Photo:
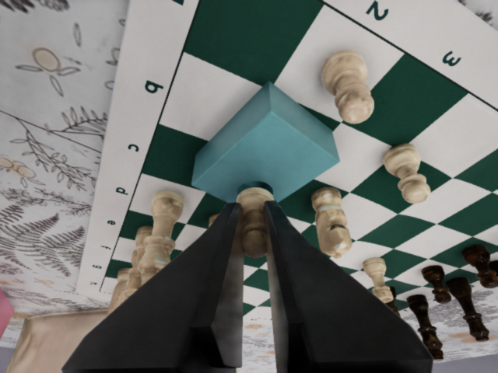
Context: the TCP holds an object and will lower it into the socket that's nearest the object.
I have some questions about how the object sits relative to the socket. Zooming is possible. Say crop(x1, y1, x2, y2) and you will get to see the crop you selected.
crop(150, 110, 340, 300)
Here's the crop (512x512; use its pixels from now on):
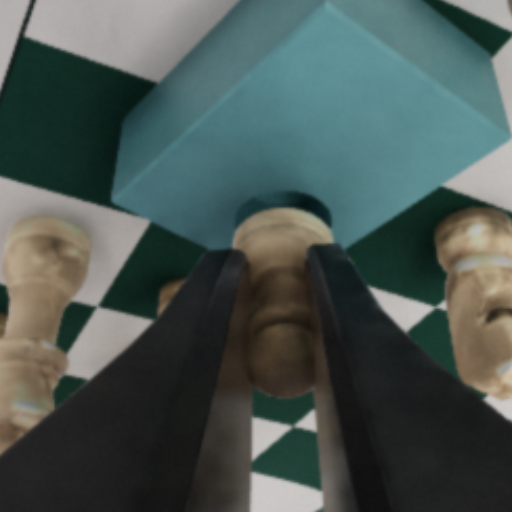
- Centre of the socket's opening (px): (283, 222)
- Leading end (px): (283, 244)
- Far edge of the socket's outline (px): (283, 252)
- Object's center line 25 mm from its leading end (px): (284, 368)
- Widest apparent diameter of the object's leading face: 101 px
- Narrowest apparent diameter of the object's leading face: 73 px
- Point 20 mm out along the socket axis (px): (284, 320)
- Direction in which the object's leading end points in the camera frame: [0.01, -0.66, 0.75]
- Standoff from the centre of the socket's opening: 9.7 mm
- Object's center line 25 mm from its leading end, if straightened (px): (285, 383)
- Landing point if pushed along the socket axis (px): (282, 198)
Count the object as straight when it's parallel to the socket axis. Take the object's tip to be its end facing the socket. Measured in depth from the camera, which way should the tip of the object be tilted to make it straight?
Toward the camera
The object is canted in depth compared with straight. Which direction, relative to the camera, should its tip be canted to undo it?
Toward the camera
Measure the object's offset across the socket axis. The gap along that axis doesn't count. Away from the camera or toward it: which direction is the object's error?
Toward the camera.
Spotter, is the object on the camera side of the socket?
Yes
